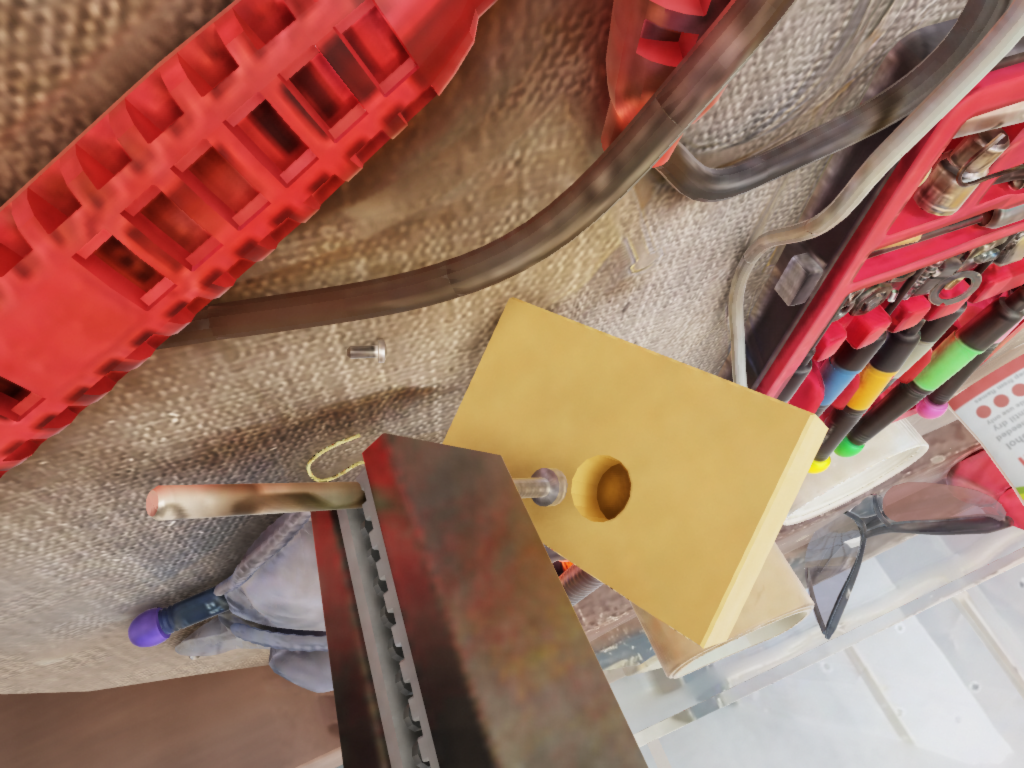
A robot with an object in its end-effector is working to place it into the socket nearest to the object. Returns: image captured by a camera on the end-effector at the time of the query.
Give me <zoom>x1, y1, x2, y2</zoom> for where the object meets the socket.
<zoom>490, 400, 660, 570</zoom>
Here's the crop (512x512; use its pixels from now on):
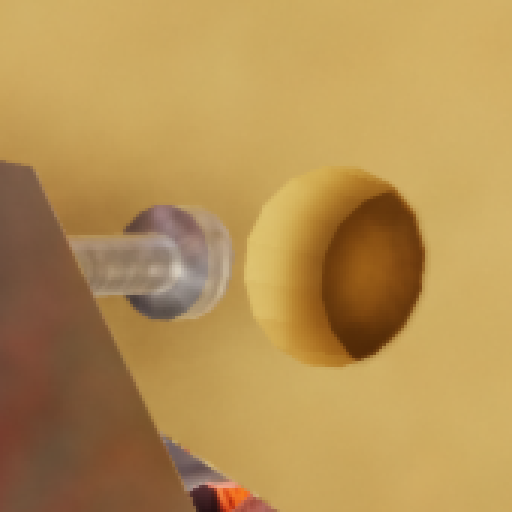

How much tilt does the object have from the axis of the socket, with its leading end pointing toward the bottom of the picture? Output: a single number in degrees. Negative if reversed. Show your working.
Leading end at (195, 261)
10 mm back along its center line: (100, 265)
If it were straight, that would be at (113, 245)
The difference has a component of 22.5 px toward the bottom of the picture
At about 17.14 px/mm, that's 22.5 / 17.14 = 1.3 mm
Its rear end leans asin(1.3 / 10) = 7° that way, so its leading end points toward the top of the picture
=> -7

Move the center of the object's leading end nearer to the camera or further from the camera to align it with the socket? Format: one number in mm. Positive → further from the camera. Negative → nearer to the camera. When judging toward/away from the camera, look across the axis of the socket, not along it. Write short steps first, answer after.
Leading end at (195, 261), socket at (333, 266)
Gap along the axis ≈ 6.2 mm
Pushed straight in, it lands at (241, 270)
Its miss has a component of 89.2 px further from the camera
Scale that way ≈ 13.95 px/mm
Offset = 89.2 / 13.95 = 6.4 mm
=> -6.4

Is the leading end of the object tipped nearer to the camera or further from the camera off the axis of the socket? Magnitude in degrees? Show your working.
Leading end at (195, 261)
10 mm back along its center line: (100, 265)
If it were straight, that would be at (113, 245)
The difference has a component of 10.5 px further from the camera
At about 14.44 px/mm, that's 10.5 / 14.44 = 0.7 mm
Its rear end leans asin(0.7 / 10) = 4° that way, so its leading end points nearer to the camera
=> 4° nearer

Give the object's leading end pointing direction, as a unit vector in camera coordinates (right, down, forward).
[0.62, 0.10, 0.78]

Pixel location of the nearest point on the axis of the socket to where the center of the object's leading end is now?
(289, 256)
